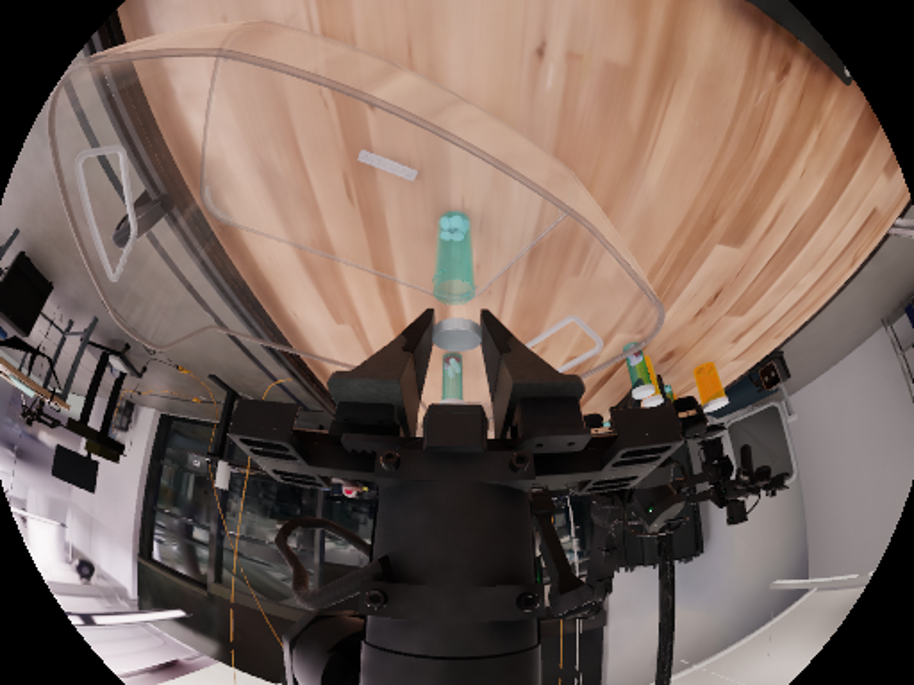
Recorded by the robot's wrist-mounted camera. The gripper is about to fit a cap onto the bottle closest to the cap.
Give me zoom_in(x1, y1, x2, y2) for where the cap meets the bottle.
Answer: zoom_in(350, 220, 530, 400)
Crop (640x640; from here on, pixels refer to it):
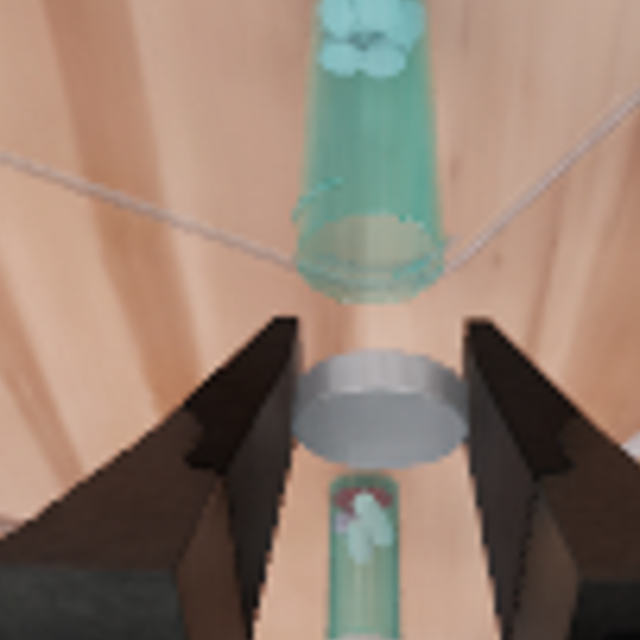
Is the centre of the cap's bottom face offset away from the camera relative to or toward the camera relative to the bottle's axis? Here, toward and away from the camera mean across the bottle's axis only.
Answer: Away
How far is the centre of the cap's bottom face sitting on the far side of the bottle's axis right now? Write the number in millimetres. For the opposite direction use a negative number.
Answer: 11.4
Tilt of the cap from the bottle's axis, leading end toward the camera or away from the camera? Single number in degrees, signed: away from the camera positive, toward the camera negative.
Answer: -4
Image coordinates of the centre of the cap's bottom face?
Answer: (381, 394)
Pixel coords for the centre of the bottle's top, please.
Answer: (370, 261)
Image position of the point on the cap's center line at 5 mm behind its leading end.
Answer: (380, 423)
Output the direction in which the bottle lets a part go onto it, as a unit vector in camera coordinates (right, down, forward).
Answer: [-0.01, -0.86, 0.52]
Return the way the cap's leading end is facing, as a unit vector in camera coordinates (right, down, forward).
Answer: [0.01, -0.89, 0.46]
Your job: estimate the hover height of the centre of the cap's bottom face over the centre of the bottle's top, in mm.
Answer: 16.4
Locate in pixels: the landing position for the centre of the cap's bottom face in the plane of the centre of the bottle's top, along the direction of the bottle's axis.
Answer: (380, 307)
